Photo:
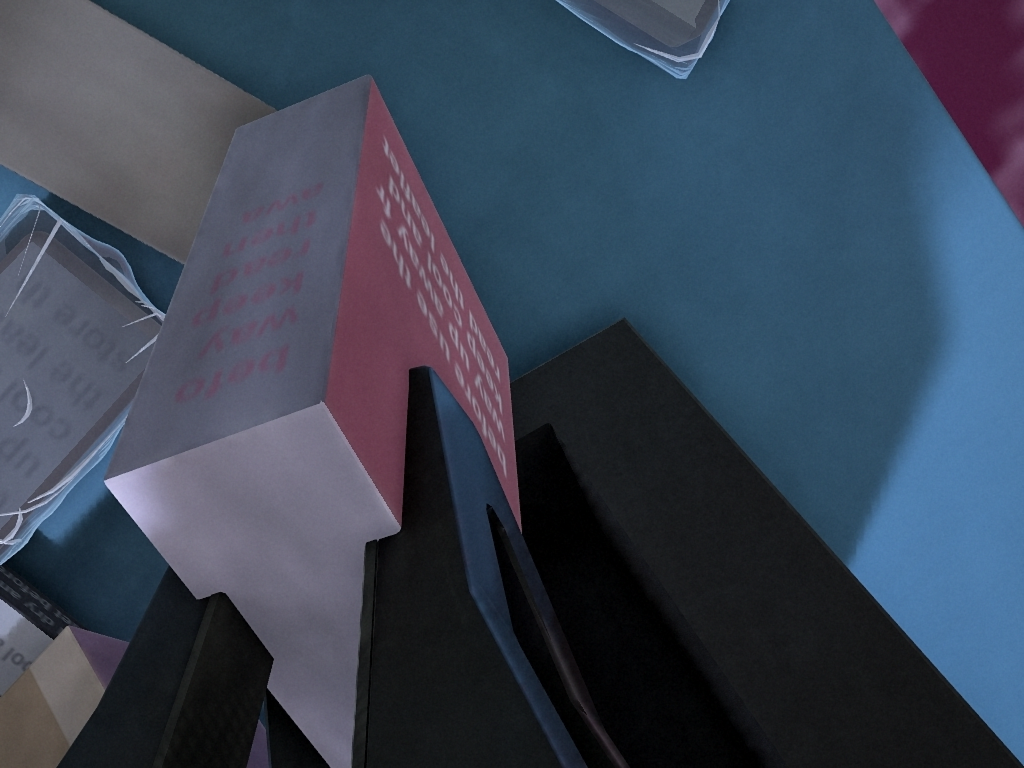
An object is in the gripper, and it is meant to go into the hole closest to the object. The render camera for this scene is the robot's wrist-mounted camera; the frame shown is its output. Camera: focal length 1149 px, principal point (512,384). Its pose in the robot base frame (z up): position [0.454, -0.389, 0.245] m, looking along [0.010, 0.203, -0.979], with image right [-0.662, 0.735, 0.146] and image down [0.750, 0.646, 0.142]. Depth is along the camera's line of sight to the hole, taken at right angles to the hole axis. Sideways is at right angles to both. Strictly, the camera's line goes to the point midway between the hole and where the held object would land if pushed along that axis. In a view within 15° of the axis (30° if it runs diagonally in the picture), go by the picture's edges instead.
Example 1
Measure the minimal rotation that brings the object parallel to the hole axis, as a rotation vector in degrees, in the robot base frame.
[-7, 3, 1]
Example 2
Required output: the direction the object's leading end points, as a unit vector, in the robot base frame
[0.33, 0.87, -0.38]
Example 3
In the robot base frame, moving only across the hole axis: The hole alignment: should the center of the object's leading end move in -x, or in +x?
-x
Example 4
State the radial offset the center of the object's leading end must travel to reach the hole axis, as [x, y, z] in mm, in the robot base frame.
[-9.6, 3.1, -0.6]
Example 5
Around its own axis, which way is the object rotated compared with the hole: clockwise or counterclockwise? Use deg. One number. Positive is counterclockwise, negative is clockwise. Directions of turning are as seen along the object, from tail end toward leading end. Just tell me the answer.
-17
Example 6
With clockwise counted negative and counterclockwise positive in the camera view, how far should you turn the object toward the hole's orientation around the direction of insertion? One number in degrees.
+17°
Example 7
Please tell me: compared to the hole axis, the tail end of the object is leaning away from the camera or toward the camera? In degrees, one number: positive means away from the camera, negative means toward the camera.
7
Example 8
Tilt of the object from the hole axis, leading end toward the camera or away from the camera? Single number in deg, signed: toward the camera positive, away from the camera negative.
7
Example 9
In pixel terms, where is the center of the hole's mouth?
(581,615)
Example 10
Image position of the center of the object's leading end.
(450,542)
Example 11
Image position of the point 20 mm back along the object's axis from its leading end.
(380,423)
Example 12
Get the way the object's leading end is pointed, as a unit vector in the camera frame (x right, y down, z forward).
[0.37, 0.75, 0.55]
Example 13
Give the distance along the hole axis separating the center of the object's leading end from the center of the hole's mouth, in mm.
26.6 mm
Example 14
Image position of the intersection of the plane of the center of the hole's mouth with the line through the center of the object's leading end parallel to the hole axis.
(520,655)
